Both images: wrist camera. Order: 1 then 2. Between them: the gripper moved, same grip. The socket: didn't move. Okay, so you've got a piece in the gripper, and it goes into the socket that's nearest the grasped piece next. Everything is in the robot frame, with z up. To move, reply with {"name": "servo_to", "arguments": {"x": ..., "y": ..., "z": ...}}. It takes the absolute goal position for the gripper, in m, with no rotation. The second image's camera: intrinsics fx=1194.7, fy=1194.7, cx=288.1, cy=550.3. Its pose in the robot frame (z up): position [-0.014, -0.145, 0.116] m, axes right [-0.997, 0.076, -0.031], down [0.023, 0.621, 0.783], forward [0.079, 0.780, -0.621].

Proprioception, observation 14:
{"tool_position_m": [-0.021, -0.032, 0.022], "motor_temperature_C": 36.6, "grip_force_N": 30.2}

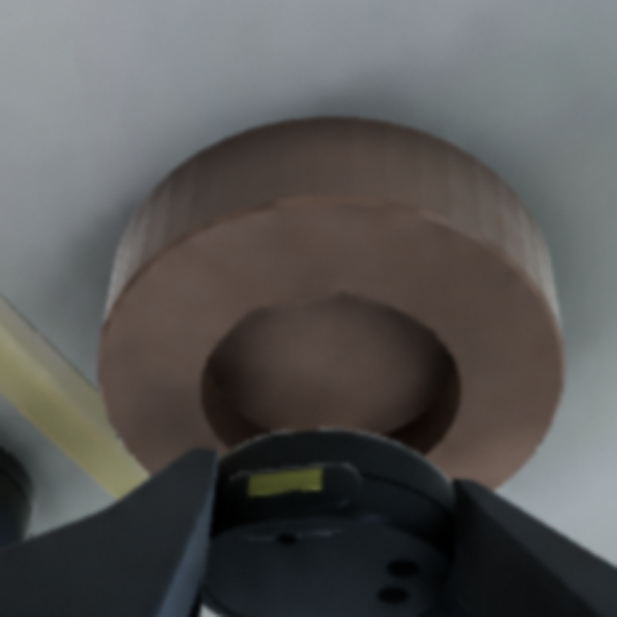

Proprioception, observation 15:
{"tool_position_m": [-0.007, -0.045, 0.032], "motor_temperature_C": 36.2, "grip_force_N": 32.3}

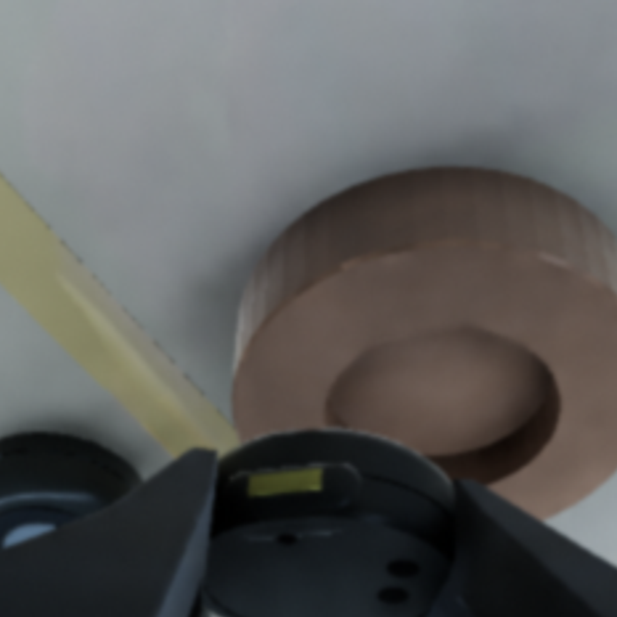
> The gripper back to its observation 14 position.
{"name": "servo_to", "arguments": {"x": -0.021, "y": -0.032, "z": 0.022}}
